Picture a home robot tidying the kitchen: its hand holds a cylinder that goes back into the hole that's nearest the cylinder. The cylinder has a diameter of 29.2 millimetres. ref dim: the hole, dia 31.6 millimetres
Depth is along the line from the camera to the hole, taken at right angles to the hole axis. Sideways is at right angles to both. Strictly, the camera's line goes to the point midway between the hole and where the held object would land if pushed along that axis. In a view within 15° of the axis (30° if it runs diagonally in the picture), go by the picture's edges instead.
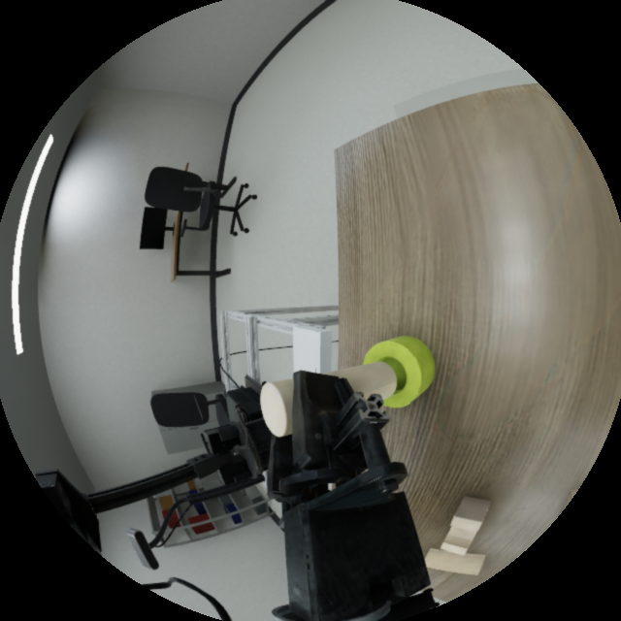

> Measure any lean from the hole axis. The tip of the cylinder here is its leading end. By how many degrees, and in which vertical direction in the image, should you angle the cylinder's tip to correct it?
5° up
